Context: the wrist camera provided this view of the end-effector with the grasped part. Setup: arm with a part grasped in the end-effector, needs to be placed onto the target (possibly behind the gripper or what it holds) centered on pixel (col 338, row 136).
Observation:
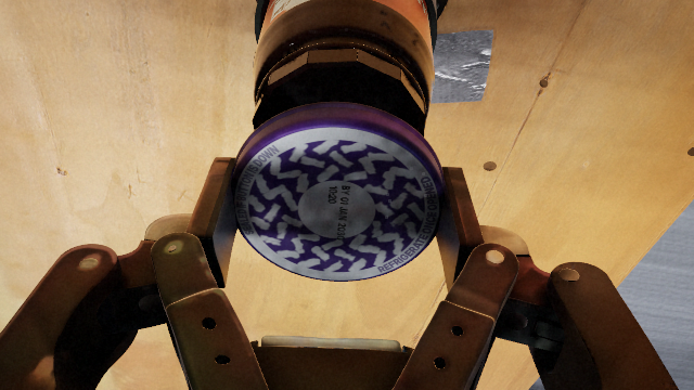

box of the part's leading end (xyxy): [232, 100, 443, 264]

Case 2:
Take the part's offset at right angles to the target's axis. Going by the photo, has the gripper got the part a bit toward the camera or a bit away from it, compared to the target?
A bit away from the camera, 2.4 mm.

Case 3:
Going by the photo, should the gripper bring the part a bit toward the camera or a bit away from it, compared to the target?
A bit toward the camera, 2.4 mm.
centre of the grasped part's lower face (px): (337, 192)
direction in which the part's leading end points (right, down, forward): [0.03, -0.65, 0.76]

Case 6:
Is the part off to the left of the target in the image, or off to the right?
It's off to the right.

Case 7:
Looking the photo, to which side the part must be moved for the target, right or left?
Left
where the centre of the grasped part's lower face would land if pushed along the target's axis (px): (341, 141)

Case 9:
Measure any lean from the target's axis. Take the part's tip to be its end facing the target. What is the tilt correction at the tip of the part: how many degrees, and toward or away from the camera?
4° toward the camera

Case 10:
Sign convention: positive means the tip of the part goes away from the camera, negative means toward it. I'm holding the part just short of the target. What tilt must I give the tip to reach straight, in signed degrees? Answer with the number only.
-4
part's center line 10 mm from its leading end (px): (336, 213)
